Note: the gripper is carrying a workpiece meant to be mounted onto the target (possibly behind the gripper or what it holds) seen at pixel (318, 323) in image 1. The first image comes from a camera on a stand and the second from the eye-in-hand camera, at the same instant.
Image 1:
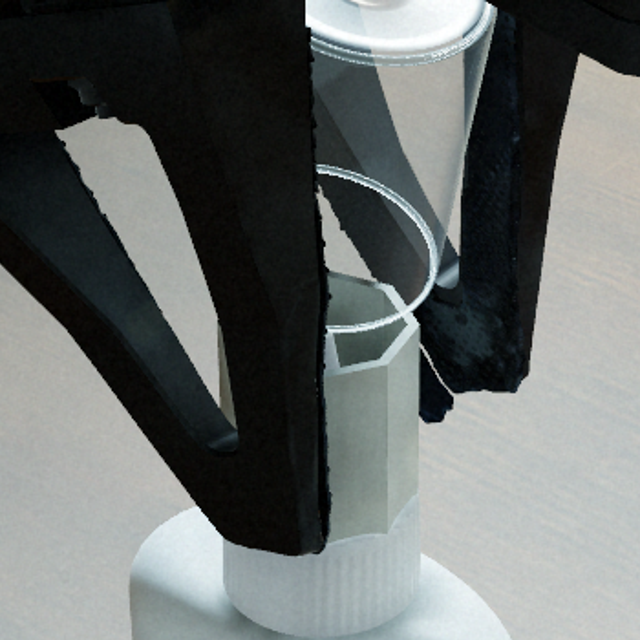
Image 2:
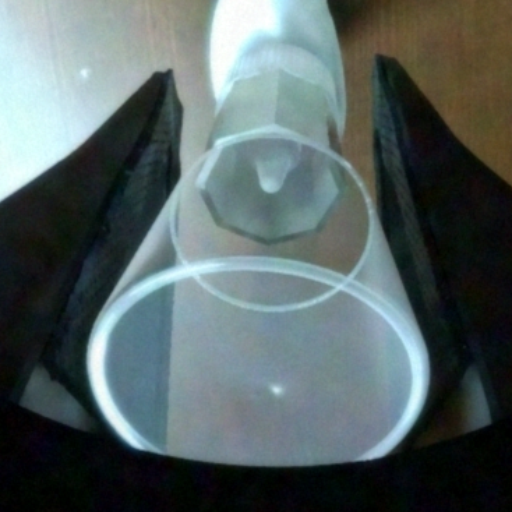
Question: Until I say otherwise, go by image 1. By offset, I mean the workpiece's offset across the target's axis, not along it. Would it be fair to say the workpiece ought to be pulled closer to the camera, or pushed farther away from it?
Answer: pushed
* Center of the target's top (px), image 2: (270, 188)
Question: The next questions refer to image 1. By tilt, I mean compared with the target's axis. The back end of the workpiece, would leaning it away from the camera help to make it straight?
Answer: Yes
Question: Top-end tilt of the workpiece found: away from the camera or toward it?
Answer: The top end is tilted 10.1° toward the camera.
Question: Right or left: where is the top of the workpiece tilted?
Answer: right
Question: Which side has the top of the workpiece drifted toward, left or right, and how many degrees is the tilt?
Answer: Right, 9.4°
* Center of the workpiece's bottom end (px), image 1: (315, 247)
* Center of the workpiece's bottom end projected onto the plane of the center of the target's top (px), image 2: (274, 187)
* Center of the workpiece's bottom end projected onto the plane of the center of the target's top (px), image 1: (317, 325)
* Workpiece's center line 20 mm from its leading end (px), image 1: (341, 124)
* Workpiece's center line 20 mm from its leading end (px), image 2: (266, 287)
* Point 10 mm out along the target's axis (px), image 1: (317, 256)
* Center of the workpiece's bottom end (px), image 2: (271, 226)
